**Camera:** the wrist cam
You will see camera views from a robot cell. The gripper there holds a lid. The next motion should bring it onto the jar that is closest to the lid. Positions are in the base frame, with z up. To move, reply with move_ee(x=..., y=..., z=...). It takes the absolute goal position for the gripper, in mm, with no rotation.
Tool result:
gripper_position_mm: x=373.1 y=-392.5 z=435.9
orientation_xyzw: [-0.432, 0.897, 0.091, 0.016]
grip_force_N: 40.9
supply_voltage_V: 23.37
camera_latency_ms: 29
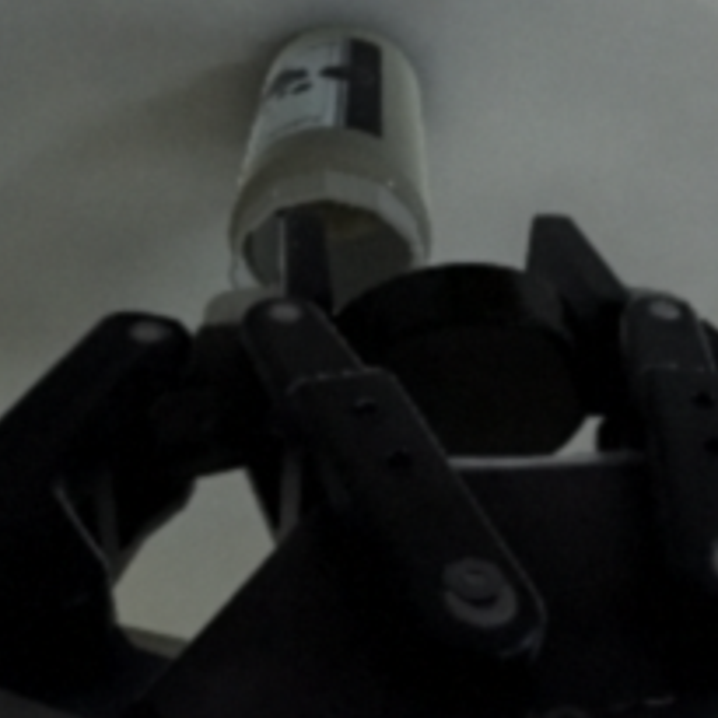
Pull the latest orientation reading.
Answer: [-0.432, 0.897, 0.091, 0.016]
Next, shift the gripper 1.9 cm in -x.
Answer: move_ee(x=354.1, y=-392.5, z=435.9)
